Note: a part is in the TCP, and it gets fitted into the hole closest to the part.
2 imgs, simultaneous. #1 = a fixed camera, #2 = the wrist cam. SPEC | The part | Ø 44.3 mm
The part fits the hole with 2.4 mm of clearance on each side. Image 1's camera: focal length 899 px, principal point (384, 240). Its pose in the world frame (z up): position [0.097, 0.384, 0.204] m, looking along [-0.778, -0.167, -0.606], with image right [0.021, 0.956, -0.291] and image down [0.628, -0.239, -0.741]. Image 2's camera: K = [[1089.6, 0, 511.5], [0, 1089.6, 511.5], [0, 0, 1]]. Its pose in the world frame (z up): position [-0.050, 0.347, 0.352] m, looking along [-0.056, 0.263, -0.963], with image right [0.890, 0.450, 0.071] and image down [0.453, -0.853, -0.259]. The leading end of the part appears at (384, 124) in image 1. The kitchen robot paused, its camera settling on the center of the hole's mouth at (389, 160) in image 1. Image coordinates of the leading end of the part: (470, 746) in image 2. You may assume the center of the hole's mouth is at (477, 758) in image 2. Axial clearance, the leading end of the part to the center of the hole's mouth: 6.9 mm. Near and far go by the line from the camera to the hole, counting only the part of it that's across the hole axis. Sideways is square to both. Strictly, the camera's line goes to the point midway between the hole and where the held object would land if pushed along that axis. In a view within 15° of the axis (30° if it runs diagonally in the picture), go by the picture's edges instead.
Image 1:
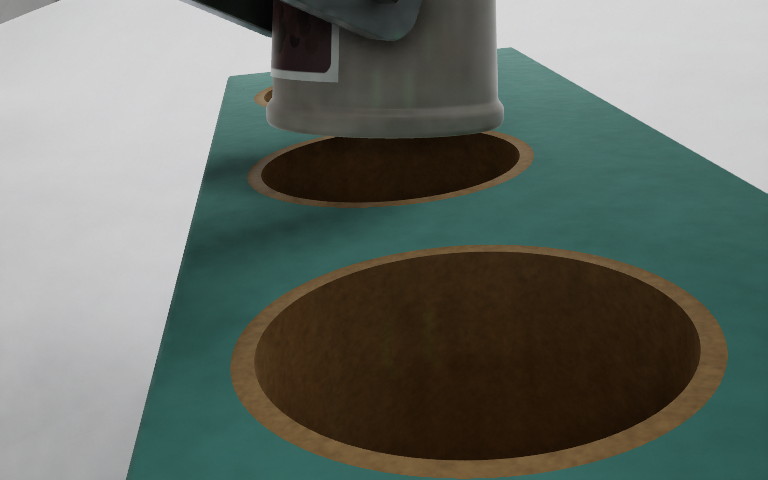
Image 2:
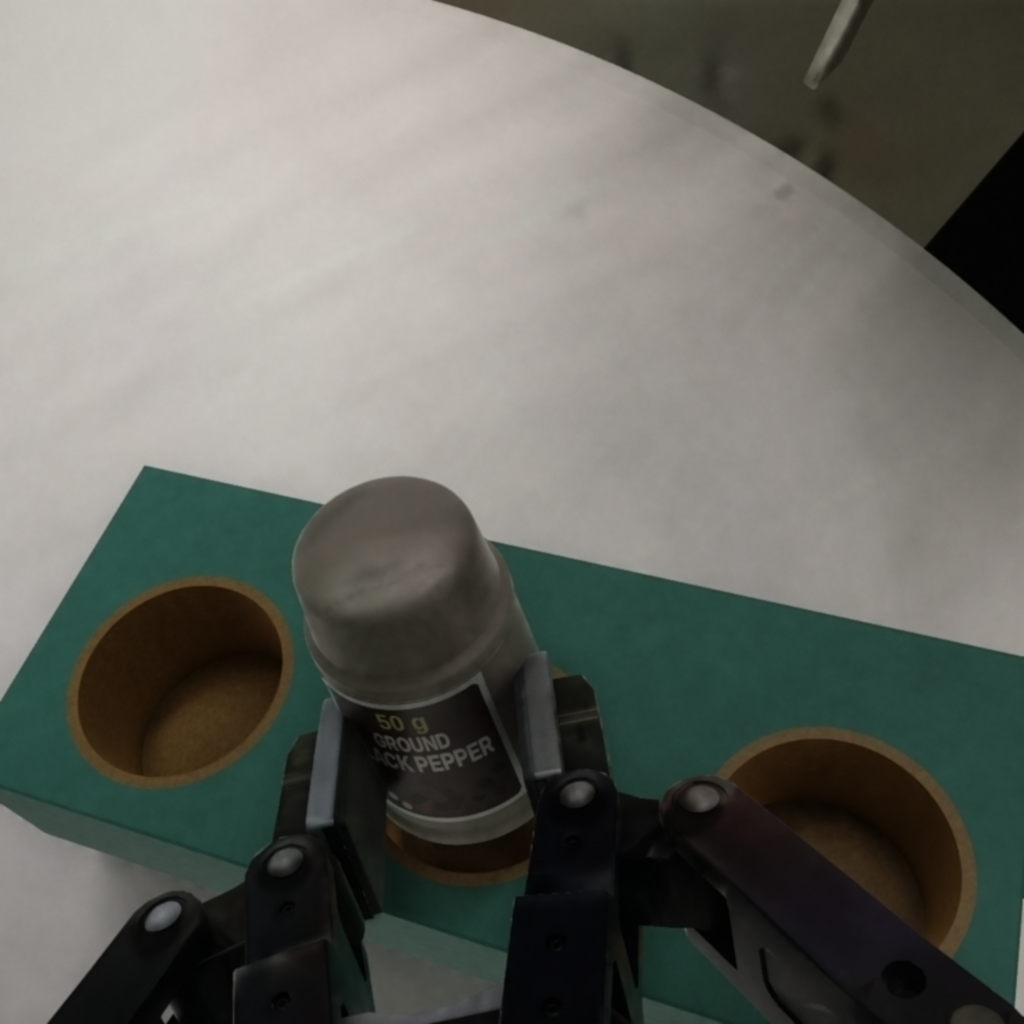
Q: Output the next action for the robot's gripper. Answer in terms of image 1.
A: Tilt the part's tail end 6° left and 7° toward the camera, pivoting on its leading end. Then push it straight in.
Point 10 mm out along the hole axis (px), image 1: (385, 109)
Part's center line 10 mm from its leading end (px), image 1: (385, 70)
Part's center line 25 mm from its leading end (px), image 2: (442, 682)
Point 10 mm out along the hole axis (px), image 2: (470, 740)
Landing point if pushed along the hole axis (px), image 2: (474, 759)
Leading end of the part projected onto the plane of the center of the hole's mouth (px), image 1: (387, 160)
